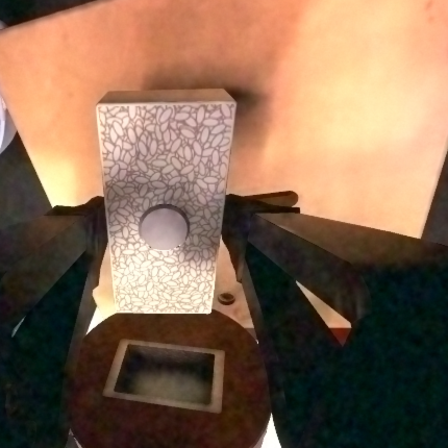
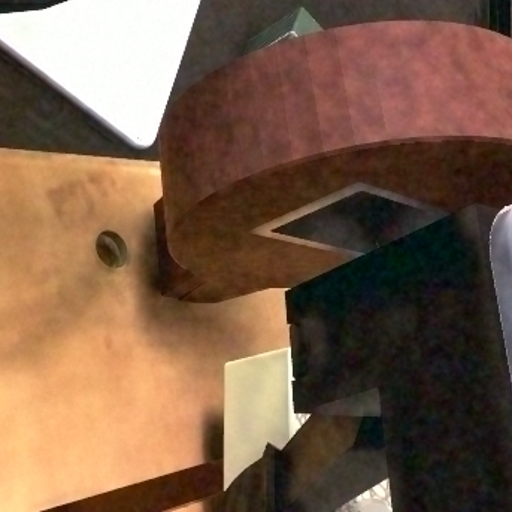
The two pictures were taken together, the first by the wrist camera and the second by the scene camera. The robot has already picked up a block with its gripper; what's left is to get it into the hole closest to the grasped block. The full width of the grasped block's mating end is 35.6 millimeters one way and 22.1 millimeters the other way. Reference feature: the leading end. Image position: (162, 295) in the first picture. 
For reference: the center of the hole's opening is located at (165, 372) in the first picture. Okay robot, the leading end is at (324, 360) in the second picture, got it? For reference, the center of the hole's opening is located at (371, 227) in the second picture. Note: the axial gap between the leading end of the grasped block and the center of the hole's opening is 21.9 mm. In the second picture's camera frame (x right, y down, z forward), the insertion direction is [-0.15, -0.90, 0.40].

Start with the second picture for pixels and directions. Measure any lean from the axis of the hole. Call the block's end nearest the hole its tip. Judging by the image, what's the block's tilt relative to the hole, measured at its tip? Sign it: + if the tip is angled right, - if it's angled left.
6.7°

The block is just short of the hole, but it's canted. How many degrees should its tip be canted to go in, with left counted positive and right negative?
+6.7°
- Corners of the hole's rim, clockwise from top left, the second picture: (268, 231), (361, 190), (466, 223), (379, 257)

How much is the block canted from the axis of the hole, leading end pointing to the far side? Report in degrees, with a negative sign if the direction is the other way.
-2.2

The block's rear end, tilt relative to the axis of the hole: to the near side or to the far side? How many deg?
Far side, 2.2°
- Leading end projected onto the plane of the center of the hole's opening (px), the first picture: (165, 332)

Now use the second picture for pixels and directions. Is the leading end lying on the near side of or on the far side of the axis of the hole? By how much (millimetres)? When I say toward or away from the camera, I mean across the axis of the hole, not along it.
Far side, 14.7 mm

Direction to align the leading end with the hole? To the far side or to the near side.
Near side
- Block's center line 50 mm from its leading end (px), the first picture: (164, 167)
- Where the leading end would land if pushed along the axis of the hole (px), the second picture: (308, 259)
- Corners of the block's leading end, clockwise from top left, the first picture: (120, 279), (205, 280), (211, 314), (114, 313)
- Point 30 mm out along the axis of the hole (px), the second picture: (398, 375)
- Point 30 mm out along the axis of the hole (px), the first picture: (162, 320)

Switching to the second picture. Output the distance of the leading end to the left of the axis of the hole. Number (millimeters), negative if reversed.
14.0

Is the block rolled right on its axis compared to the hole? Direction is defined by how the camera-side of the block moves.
No

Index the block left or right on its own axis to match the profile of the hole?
Right

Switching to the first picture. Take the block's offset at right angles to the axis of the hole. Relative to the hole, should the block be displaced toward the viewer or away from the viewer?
Toward the viewer
